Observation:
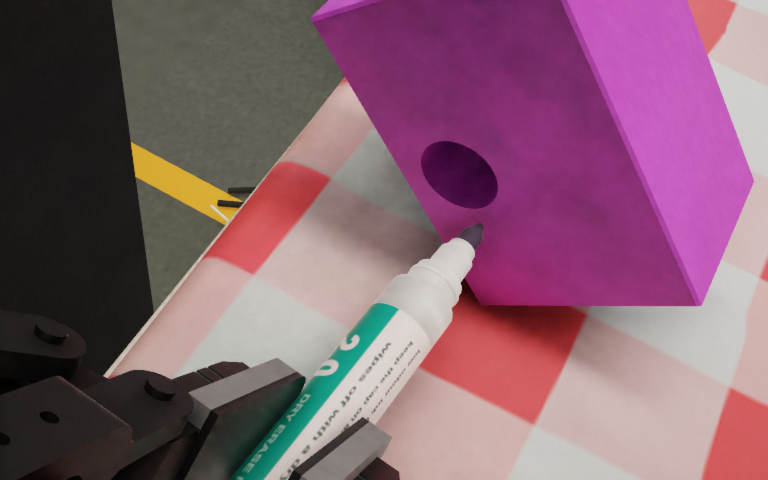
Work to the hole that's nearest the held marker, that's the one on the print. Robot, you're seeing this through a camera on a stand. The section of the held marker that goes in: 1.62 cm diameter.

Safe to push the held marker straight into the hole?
No. Tilt the held marker's tail end 3° to the right and 3° nearer to the camera, pivoting on its leading end. Shift the held marker 11.1 mm to the left and 6.5 mm nearer to the camera. Then slide it straight in.
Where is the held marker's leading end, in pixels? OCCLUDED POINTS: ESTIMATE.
[481, 224]
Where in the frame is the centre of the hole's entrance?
[458, 175]
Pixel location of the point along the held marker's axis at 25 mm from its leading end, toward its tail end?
[425, 295]
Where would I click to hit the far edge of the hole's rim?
[444, 198]
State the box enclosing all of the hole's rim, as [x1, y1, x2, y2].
[421, 141, 497, 208]
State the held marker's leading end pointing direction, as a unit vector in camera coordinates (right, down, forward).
[0.56, -0.65, 0.52]
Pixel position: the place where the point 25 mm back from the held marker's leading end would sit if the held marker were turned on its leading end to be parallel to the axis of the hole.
[432, 297]
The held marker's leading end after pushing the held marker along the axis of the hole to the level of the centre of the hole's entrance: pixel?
[486, 216]
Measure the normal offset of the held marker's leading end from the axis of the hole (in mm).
12.8
